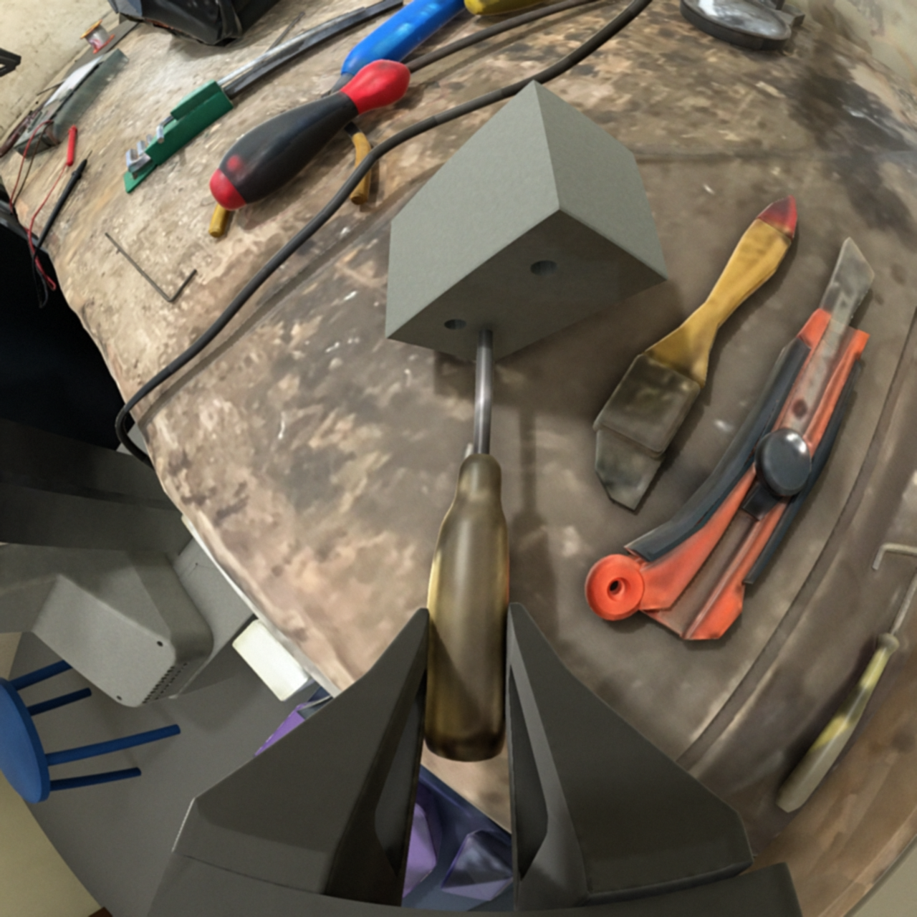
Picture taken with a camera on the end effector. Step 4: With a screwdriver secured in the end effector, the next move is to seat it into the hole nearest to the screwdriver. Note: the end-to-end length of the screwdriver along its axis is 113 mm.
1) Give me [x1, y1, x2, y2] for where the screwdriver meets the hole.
[400, 290, 550, 440]
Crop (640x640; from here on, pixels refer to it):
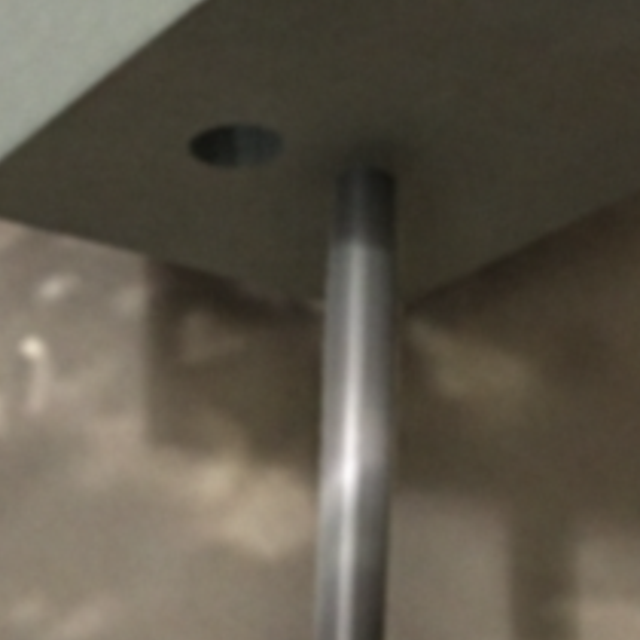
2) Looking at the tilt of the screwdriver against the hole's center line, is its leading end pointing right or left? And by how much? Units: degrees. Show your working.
Leading end at [366, 173]
20 mm back along its center line: [360, 444]
If it were straight, that would be at [377, 455]
The difference has a component of 17.5 px left
At about 15.77 px/mm, that's 17.5 / 15.77 = 1.1 mm
Its tail end leans asin(1.1 / 20) = 3° that way, so its leading end points right
Final answer: 3 deg right
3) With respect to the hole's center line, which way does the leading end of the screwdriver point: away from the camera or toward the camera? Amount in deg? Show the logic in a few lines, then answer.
If it were straight, the screwdriver would be seen about 64° from end-on
It's seen about 58° from end-on
Its tail end leans 64 - 58 = 6° toward the camera, so its leading end points away from the camera
Final answer: 6 deg away
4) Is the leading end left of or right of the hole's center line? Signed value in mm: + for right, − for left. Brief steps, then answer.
Leading end at [366, 173], hole at [237, 146]
Gap along the axis ≈ 0.8 mm
Pushed straight in, it lands at [365, 162]
Its miss has a component of 128.0 px right
Scale that way ≈ 15.05 px/mm
Offset = 128.0 / 15.05 = 8.5 mm
Final answer: +8.5
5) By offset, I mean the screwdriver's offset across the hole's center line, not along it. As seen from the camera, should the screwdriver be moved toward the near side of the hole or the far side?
near
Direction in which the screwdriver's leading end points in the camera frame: [0.04, -0.96, 0.28]
